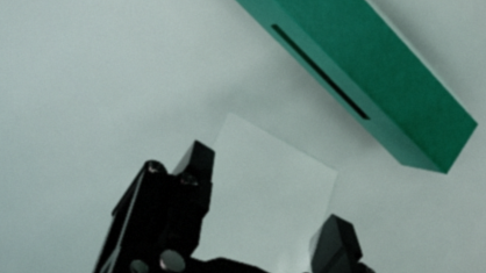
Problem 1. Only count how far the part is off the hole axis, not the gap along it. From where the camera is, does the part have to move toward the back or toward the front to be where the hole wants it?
front
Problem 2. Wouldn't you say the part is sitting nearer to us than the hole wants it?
No
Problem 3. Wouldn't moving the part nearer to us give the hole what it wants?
Yes
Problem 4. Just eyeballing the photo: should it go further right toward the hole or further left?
It should go further left.
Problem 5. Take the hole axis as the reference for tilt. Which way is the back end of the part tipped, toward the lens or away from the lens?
Toward the lens
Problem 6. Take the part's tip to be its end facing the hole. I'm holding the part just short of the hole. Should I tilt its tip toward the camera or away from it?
Toward the camera.
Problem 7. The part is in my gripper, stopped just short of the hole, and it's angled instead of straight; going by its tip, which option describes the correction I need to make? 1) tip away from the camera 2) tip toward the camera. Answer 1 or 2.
2
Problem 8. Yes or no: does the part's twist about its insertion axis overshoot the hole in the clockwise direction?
No
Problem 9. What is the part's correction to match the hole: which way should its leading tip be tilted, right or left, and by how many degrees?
Right, 15 degrees
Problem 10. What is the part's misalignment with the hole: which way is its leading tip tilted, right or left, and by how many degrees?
Left, 15 degrees
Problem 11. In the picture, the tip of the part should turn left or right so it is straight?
right
